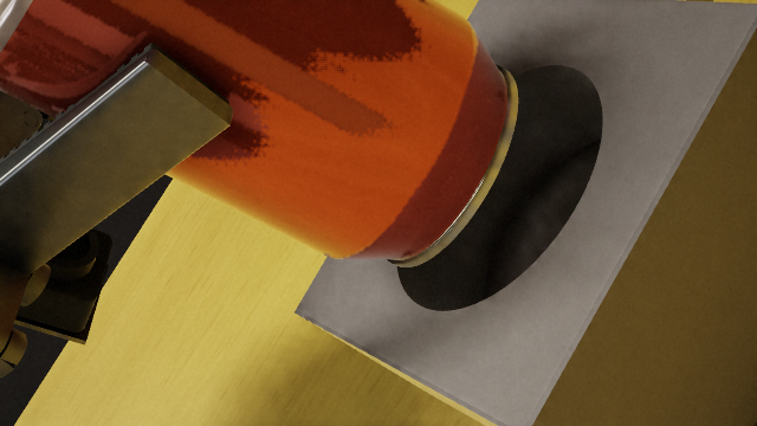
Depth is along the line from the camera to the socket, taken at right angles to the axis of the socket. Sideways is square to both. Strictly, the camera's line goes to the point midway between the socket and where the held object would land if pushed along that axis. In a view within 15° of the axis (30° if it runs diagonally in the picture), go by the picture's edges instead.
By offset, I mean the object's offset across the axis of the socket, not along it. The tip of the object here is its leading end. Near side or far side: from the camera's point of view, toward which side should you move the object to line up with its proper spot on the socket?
Near side
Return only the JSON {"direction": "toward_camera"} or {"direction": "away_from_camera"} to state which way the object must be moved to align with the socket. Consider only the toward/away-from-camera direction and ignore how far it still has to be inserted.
{"direction": "toward_camera"}
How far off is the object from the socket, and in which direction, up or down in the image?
2.7 mm down
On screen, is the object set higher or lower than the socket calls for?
lower
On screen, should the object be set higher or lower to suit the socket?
higher
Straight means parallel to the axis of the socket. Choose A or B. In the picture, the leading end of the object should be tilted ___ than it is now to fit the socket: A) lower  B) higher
A
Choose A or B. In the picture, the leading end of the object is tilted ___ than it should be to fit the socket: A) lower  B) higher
B
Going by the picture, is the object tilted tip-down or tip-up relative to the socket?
tip-up
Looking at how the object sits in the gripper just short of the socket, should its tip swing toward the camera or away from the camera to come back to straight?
Its tip should swing 6° away from the camera.
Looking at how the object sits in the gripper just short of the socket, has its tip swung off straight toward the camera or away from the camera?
Its tip has swung 6° toward the camera.
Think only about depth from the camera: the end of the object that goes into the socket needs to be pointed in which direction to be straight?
Away from the camera
